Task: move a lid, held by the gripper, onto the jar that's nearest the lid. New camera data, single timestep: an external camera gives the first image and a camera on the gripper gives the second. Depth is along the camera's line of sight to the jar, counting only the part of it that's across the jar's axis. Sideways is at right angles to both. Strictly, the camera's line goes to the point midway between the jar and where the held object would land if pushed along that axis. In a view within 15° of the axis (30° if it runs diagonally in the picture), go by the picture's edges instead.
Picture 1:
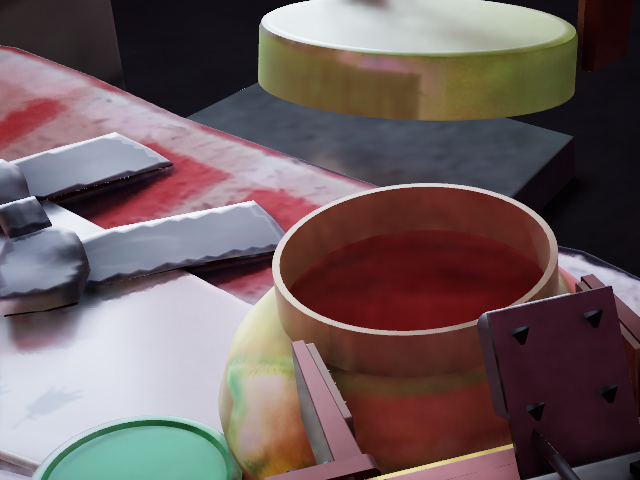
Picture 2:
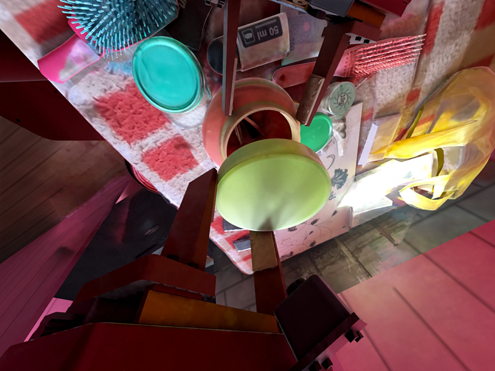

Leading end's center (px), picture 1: (415, 82)
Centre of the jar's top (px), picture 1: (413, 253)
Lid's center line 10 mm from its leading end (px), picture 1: (417, 45)
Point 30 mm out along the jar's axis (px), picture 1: (406, 157)
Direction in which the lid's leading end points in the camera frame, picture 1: [-0.02, 0.95, 0.31]
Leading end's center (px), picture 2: (268, 187)
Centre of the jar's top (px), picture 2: (263, 150)
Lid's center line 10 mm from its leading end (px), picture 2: (270, 196)
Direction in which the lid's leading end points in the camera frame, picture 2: [-0.03, -0.70, 0.71]
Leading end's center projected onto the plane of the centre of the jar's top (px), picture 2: (254, 162)
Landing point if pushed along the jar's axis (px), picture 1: (425, 225)
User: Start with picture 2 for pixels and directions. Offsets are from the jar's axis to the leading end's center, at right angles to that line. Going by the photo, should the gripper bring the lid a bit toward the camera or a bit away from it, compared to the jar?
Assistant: A bit toward the camera, 4 mm.
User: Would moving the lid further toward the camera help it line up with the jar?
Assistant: Yes
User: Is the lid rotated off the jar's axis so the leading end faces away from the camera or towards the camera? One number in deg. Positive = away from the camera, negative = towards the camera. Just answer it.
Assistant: -1.4
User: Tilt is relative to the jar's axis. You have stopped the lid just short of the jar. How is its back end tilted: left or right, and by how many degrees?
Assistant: Left, 14.5°
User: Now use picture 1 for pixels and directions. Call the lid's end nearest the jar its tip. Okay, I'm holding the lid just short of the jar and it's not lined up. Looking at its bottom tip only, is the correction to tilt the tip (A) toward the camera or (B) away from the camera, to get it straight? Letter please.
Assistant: B
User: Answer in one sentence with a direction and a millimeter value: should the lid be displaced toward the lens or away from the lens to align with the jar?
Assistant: It should be displaced 15 mm toward the lens.
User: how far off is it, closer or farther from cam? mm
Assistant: farther, 15 mm
